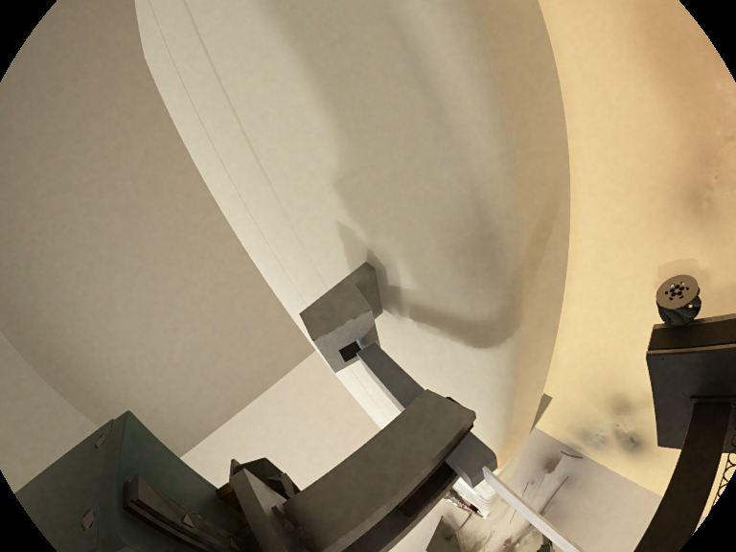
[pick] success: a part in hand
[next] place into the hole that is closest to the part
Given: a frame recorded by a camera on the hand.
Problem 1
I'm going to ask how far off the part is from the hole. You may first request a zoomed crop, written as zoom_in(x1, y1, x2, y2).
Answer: zoom_in(320, 330, 450, 460)
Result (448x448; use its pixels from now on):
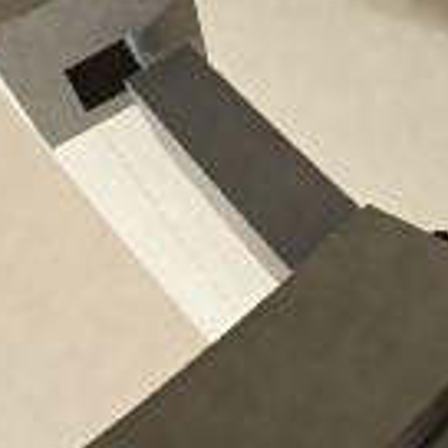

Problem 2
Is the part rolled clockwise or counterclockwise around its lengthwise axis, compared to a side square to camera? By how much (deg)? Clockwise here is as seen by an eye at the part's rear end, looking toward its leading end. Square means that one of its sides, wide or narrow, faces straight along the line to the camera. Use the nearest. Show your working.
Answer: Across its leading end, its midline runs from (136, 106) to (195, 68)
Square to the camera, that would run from (139, 110) to (192, 64)
So it's rolled about 11° clockwise
=> Clockwise, 11 degrees

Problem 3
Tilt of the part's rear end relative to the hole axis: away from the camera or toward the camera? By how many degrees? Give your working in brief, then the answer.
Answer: If it were straight, the part would be seen about 66° from end-on
It's seen about 38° from end-on
Its rear end leans 66 - 38 = 28° toward the camera, so its leading end points away from the camera
=> Toward, 28 degrees

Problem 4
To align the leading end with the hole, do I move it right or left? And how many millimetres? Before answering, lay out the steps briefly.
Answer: Leading end at (166, 87), hole at (108, 75)
Gap along the axis ≈ 5.3 mm
Pushed straight in, it lands at (151, 64)
Its miss has a component of 42.5 px right
Scale that way ≈ 5.83 px/mm
Offset = 42.5 / 5.83 = 7.3 mm
=> Left, 7.3 mm

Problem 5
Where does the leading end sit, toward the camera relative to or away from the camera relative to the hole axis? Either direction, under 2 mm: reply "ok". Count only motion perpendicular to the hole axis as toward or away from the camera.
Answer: Away

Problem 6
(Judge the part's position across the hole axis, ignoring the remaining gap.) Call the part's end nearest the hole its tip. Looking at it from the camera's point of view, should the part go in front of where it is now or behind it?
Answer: front

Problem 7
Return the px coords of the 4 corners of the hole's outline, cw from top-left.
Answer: (63, 70), (131, 33), (148, 78), (86, 113)

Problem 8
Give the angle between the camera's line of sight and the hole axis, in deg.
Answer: 64 degrees

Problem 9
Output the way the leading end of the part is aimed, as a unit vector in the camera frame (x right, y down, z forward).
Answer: [-0.41, -0.23, 0.88]
